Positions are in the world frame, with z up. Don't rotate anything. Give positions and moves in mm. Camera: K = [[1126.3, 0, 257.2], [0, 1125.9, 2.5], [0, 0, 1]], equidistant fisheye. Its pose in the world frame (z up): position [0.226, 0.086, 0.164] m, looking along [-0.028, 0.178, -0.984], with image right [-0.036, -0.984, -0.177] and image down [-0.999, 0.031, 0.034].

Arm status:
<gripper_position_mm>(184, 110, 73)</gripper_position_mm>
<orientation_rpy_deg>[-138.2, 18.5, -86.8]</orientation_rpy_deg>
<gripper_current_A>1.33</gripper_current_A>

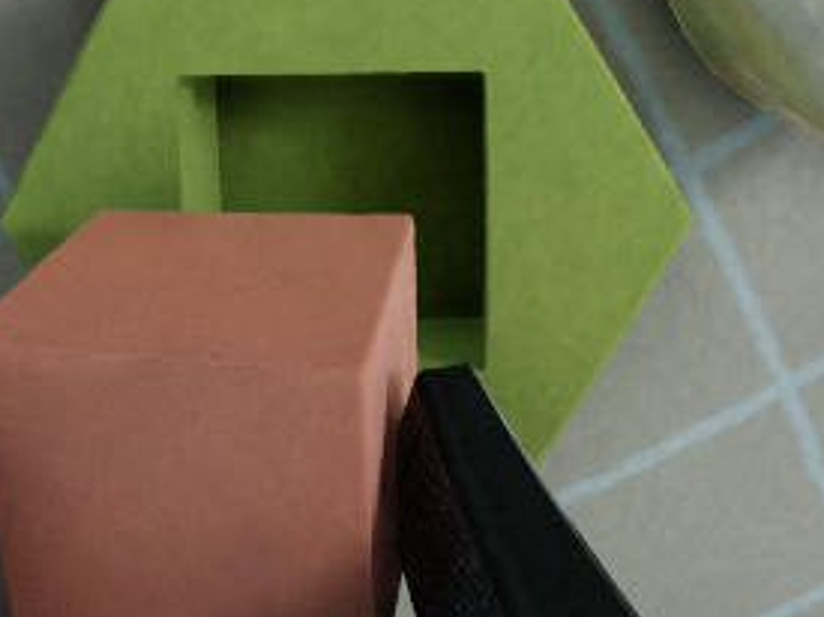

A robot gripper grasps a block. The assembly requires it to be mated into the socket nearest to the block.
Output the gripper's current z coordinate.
73 mm

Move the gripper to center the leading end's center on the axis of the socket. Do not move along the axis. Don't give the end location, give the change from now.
(13, -7, 0)
